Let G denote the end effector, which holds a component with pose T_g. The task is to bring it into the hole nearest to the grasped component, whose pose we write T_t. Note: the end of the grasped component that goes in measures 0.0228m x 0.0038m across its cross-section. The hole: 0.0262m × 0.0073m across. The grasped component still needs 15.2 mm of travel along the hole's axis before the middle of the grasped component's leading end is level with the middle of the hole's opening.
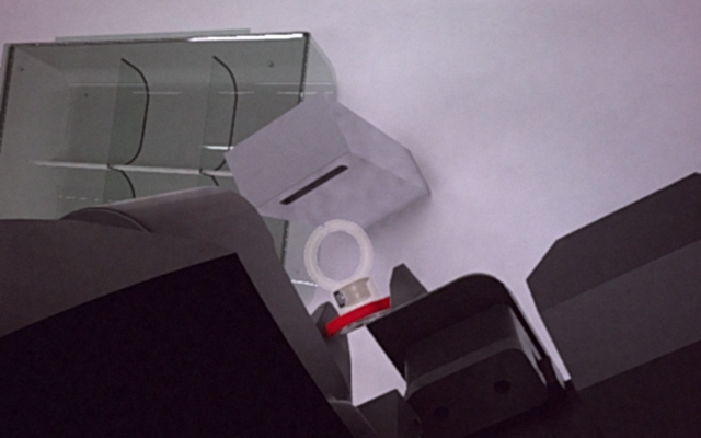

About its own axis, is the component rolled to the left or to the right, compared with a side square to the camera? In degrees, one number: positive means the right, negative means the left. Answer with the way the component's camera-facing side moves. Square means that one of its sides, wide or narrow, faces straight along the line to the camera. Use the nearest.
-20
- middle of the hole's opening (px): (313, 185)
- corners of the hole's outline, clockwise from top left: (277, 203), (341, 164), (349, 167), (287, 205)
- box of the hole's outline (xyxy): [277, 164, 349, 205]
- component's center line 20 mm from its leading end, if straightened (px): (349, 279)
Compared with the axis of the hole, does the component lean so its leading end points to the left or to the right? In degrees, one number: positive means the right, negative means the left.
0
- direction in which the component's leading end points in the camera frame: [-0.41, -0.88, 0.26]
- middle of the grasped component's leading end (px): (324, 224)
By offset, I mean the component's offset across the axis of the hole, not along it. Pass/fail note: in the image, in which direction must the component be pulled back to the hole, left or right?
Right
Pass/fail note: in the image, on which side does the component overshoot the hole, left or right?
Left
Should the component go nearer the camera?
No
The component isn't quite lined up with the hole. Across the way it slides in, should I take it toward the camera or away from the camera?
away
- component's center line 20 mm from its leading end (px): (349, 280)
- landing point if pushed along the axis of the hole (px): (305, 183)
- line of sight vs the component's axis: 75 degrees
